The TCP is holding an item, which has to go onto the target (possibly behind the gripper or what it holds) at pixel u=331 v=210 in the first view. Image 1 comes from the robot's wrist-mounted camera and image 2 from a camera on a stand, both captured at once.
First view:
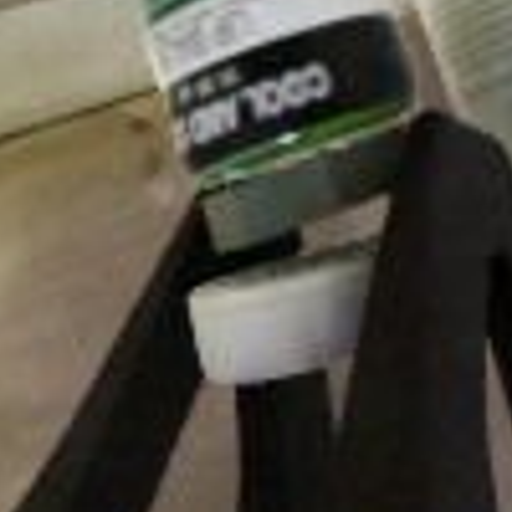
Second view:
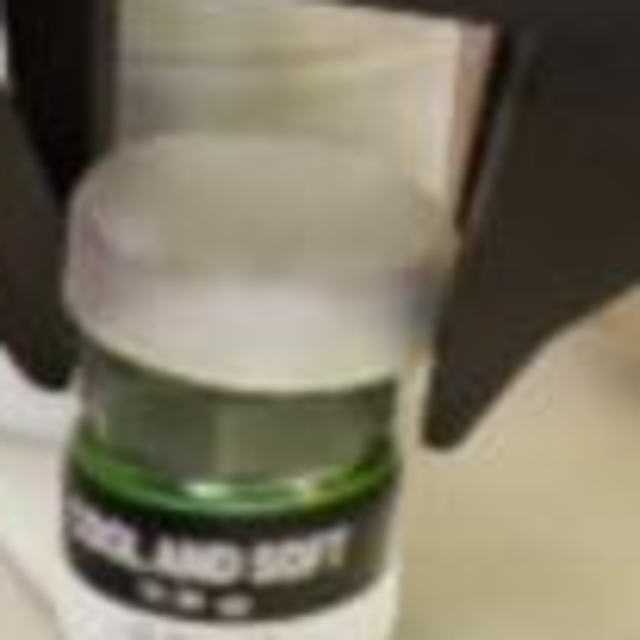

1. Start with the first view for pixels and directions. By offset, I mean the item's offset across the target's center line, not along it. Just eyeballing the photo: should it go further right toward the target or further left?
It should go further right.
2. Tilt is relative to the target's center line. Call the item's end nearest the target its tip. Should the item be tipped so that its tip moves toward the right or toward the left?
Its tip should move toward the left.
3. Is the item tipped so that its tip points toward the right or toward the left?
Its tip points toward the right.
